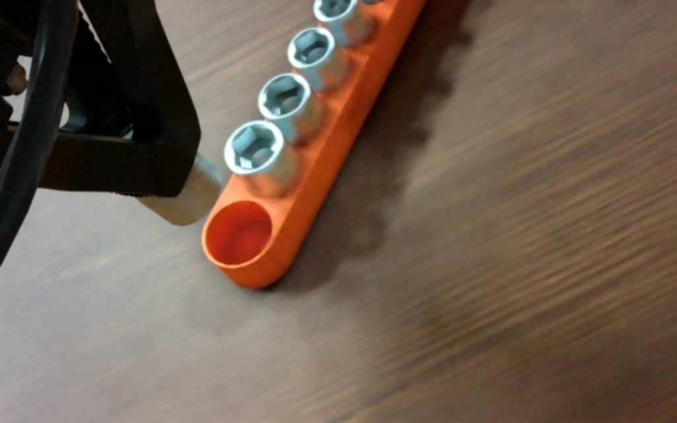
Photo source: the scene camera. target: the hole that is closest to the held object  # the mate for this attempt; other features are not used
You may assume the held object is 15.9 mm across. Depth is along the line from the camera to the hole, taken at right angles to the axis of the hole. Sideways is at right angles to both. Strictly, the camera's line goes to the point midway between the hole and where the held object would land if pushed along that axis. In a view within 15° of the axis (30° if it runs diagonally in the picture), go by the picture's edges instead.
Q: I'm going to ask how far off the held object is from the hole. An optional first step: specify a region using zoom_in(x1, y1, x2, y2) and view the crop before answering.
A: zoom_in(90, 100, 300, 310)
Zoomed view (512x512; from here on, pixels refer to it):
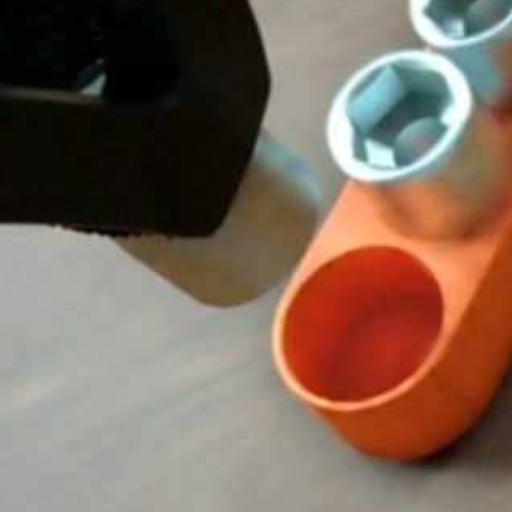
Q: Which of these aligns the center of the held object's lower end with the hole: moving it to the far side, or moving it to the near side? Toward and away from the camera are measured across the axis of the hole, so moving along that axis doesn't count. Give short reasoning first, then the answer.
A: Lower end at (250, 229), hole at (362, 323)
Gap along the axis ≈ 17.7 mm
Pushed straight in, it lands at (329, 318)
Its miss has a component of 25.6 px to the far side
Scale that way ≈ 8.76 px/mm
Offset = 25.6 / 8.76 = 2.9 mm
=> near side
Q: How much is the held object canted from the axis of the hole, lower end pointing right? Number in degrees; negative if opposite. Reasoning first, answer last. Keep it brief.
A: Lower end at (250, 229)
10 mm back along its center line: (181, 180)
If it were straight, that would be at (202, 175)
The difference has a component of 18.4 px left
At about 11.59 px/mm, that's 18.4 / 11.59 = 1.6 mm
Its rear end leans asin(1.6 / 10) = 9° that way, so its lower end points right
=> 9
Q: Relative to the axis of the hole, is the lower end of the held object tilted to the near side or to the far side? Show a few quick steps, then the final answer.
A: Lower end at (250, 229)
10 mm back along its center line: (181, 180)
If it were straight, that would be at (202, 175)
The difference has a component of 11.5 px to the far side
At about 8.98 px/mm, that's 11.5 / 8.98 = 1.3 mm
Its rear end leans asin(1.3 / 10) = 7° that way, so its lower end points to the near side
=> near side
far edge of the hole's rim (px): (315, 271)
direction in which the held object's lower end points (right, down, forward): [0.52, 0.41, 0.74]
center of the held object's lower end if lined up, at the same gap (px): (283, 234)
